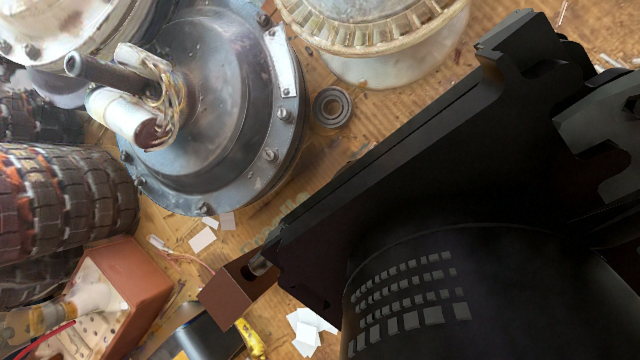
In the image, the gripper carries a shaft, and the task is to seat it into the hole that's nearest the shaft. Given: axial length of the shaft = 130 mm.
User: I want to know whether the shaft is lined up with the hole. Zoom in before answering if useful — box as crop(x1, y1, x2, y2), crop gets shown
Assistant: crop(200, 230, 300, 330)
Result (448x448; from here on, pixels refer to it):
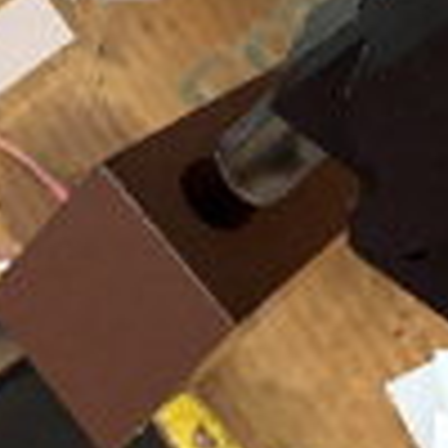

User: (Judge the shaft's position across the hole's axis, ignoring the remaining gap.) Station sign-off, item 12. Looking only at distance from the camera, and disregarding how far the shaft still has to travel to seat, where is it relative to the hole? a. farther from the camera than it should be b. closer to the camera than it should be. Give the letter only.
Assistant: b

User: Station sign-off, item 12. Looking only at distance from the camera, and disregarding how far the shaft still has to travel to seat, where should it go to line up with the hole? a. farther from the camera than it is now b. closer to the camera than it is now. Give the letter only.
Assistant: a
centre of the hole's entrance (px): (218, 193)
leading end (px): (243, 175)
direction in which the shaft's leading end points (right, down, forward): [-0.69, 0.67, 0.26]
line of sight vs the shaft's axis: 53°
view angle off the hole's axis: 51°
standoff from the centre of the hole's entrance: 11 mm
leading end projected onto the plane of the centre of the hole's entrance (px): (205, 216)
